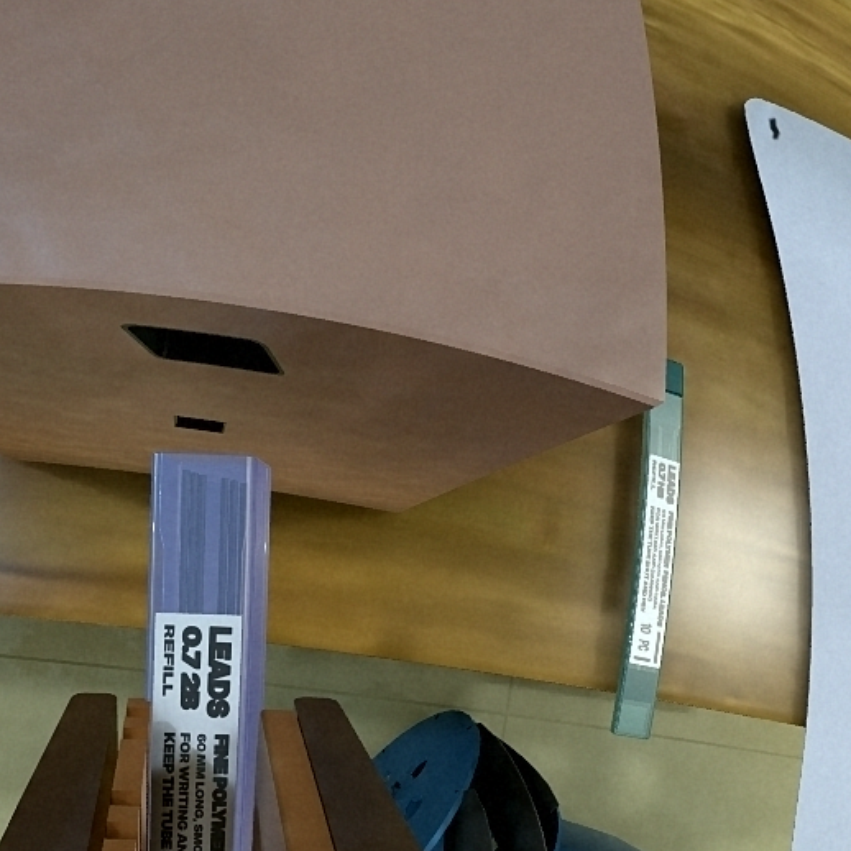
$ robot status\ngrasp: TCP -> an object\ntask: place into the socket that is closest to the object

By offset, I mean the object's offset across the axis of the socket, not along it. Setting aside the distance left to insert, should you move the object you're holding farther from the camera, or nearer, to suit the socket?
Nearer
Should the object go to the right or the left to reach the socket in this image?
The left
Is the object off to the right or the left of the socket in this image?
The right
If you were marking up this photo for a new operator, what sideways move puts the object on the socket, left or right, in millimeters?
Left, 2 mm
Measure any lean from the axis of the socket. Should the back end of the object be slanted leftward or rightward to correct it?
It should be slanted leftward.
